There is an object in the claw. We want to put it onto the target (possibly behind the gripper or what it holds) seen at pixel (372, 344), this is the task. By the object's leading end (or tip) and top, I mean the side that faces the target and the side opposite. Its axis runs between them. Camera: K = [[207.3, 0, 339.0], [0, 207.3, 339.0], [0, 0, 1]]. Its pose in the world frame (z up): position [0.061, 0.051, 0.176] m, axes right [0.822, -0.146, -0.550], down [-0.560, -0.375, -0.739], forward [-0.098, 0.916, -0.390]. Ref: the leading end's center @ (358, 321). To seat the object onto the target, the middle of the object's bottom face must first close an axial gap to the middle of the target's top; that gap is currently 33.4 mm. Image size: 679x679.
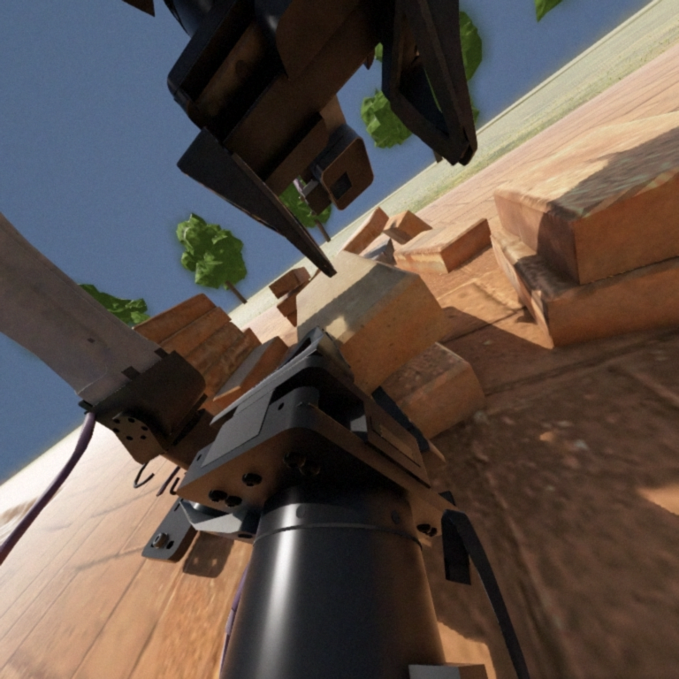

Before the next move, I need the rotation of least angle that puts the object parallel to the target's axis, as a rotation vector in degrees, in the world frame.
[-5, 9, 0]

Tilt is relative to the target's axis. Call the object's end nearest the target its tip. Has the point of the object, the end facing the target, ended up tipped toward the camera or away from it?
Away from it

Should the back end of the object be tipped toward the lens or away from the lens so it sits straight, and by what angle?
Away from the lens, 5°

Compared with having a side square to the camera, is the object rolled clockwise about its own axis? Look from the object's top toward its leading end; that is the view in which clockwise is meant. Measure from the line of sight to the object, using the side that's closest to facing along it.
yes

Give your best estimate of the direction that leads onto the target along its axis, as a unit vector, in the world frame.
[0.00, 0.00, -1.00]

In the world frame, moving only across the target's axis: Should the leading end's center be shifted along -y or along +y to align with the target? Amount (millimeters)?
Unclear from this view: somewhere between 3.0 mm -y and 8.0 mm +y. A closer look or another angle would help.

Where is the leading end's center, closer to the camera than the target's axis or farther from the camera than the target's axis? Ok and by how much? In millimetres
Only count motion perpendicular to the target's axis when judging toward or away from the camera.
Hard to tell from this view: somewhere between 5.0 mm closer and 6.0 mm farther. I'd look again from closer, or from another side.

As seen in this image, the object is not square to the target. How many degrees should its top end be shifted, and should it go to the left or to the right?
8 degrees, to the right

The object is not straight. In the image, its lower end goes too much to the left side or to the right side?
right
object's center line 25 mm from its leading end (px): (344, 306)
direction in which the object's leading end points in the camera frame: [0.65, 0.61, 0.45]
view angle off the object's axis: 63°
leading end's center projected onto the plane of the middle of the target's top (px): (373, 343)
